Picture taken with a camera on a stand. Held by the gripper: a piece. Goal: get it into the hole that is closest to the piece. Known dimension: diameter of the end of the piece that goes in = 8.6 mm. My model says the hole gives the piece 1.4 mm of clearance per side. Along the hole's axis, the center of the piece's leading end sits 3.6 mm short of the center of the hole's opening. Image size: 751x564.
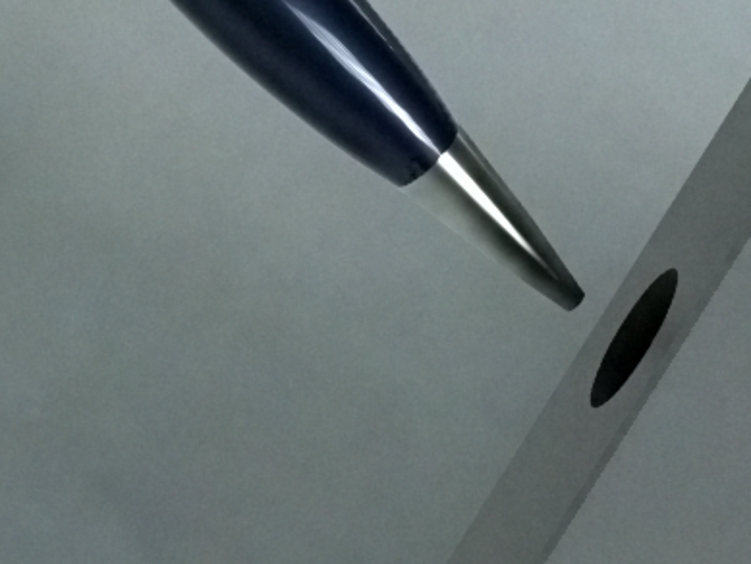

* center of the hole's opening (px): (633, 337)
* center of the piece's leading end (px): (575, 301)
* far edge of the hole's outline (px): (618, 328)
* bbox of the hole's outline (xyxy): [590, 268, 677, 407]
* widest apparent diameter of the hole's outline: 162 px
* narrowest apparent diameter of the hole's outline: 36 px
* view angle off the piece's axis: 68°
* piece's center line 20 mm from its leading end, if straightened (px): (340, 159)
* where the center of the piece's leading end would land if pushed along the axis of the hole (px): (617, 327)
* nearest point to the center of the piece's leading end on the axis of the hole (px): (590, 311)

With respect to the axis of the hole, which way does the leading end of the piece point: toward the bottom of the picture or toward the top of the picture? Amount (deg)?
down, 12°

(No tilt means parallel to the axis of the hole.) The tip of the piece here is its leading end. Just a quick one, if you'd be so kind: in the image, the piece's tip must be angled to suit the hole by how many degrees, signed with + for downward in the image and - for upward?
-12°

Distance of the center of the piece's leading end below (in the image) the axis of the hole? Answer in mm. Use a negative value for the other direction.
0.0

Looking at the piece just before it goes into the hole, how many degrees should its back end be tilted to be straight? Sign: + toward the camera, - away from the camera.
-11°

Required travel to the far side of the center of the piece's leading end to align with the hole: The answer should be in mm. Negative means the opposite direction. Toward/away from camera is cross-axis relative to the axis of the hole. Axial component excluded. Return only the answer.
-6.2

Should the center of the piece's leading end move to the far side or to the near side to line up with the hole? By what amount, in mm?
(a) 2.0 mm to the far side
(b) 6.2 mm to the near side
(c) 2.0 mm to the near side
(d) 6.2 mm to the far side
b
